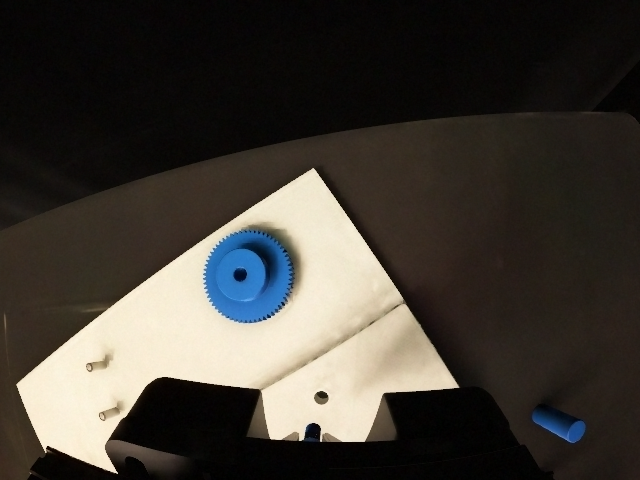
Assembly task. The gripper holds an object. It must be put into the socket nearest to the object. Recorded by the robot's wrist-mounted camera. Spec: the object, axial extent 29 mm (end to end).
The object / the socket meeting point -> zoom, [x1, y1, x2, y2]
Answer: [280, 360, 380, 460]
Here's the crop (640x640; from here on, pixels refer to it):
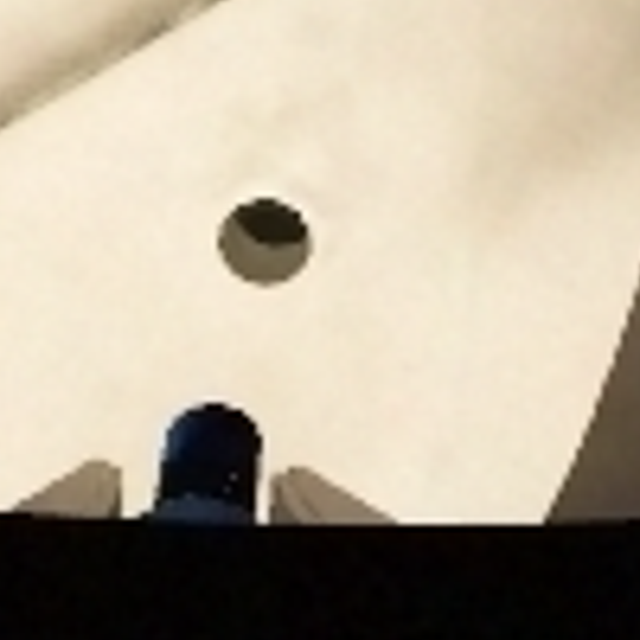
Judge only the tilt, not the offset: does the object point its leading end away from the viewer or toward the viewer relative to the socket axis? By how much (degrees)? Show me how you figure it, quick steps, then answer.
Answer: If it were straight, the object would be seen about 22° from end-on
It's seen about 29° from end-on
Its tail end leans 29 - 22 = 7° away from the viewer, so its leading end points toward the viewer
=> 7° toward
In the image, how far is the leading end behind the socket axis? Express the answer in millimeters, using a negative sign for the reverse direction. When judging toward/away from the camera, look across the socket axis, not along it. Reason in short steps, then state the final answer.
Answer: Leading end at x=214, y=441, socket at x=265, y=242
Gap along the axis ≈ 28.9 mm
Pushed straight in, it lands at x=246, y=337
Its miss has a component of 96.9 px away from the viewer
Scale that way ≈ 9.49 px/mm
Offset = 96.9 / 9.49 = 10.2 mm
=> 10.2
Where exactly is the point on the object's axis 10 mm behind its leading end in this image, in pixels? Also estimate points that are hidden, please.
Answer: x=206, y=497
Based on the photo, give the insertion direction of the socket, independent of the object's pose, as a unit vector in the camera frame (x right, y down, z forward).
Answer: [0.09, 0.21, 0.97]
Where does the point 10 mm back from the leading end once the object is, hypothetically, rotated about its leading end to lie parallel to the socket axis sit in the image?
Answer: x=200, y=484
